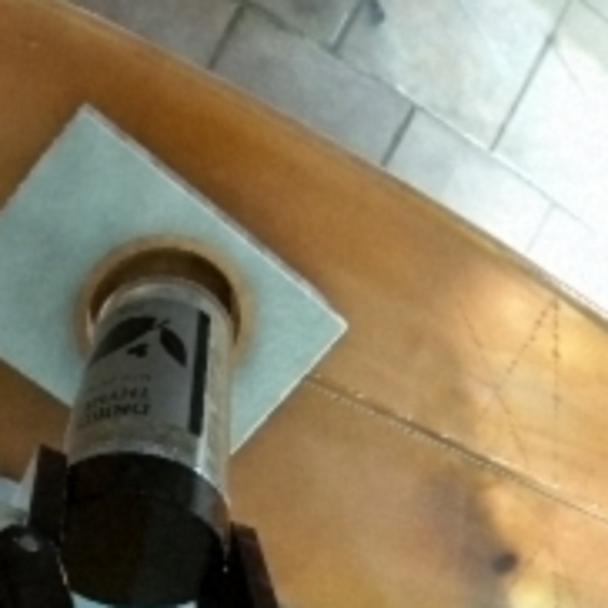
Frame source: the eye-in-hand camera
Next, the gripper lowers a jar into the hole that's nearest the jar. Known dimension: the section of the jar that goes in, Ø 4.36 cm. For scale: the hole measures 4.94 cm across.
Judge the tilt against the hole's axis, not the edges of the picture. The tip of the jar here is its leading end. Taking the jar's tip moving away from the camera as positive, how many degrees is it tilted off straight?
-13.9°

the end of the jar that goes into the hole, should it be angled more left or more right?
left

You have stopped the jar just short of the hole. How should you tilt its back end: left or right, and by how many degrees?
Right, 11.5°
